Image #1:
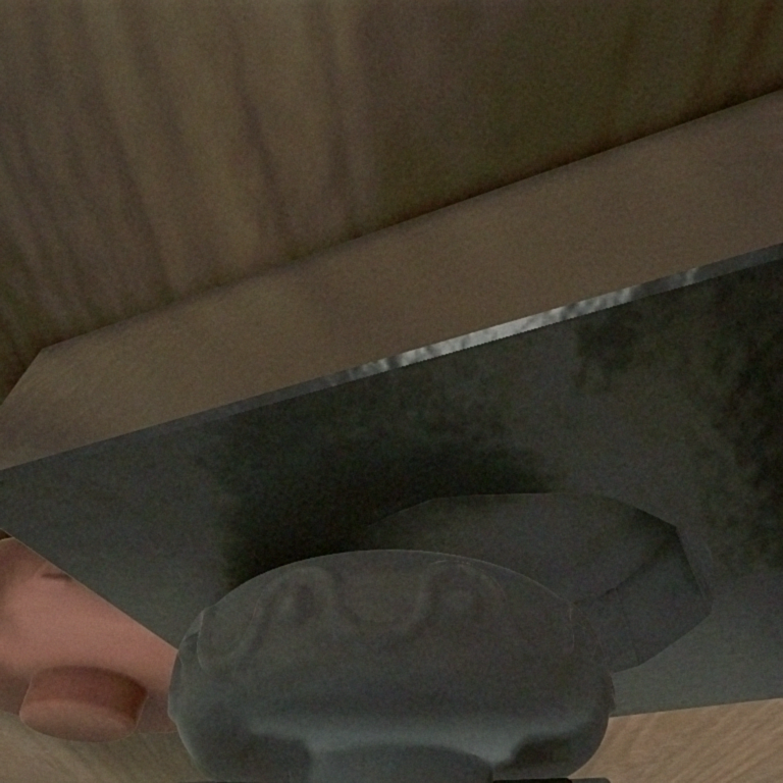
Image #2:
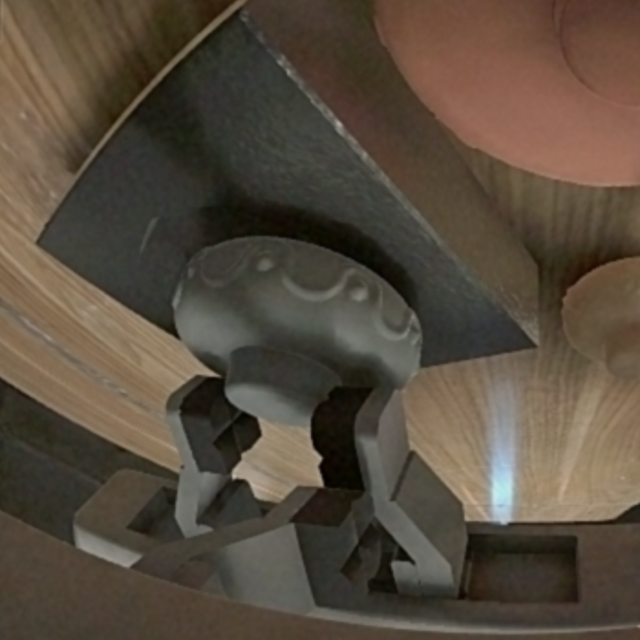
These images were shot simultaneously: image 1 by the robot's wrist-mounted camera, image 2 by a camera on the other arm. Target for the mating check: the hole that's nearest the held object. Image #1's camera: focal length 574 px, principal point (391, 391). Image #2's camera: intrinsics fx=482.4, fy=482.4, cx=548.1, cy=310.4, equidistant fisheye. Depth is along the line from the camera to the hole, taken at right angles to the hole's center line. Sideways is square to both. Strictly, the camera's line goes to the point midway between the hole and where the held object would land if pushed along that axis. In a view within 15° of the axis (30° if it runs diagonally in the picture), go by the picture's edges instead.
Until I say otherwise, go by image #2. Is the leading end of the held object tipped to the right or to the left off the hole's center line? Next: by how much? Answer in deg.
1 deg right

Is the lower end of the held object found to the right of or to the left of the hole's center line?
Right

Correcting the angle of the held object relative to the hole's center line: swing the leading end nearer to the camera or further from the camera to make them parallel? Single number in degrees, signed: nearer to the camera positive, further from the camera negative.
0

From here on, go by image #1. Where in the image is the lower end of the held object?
(391, 638)

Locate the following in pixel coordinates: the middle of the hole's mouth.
(497, 617)

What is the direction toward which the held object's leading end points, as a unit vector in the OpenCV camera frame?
[0.00, -0.68, 0.73]

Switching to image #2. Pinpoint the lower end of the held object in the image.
(303, 305)

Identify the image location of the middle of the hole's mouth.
(251, 293)

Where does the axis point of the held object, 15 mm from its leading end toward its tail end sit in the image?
(288, 361)

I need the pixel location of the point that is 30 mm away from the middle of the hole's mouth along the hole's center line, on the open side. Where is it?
(220, 403)

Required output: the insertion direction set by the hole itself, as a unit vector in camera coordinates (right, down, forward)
[-0.02, -0.86, 0.51]

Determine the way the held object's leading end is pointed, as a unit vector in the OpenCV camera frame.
[-0.01, -0.85, 0.52]

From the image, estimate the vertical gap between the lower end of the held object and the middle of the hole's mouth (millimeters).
3.7

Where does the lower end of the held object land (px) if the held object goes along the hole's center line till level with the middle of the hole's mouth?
(306, 292)

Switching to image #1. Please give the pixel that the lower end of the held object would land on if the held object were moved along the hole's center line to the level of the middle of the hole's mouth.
(392, 615)

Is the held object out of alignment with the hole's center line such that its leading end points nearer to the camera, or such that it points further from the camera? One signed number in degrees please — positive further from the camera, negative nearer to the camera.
0

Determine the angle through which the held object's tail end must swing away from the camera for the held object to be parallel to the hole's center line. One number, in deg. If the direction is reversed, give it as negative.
0

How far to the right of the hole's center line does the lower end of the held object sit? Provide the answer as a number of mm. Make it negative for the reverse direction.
-16.9

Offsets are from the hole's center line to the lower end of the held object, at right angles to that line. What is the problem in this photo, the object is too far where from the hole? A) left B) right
A
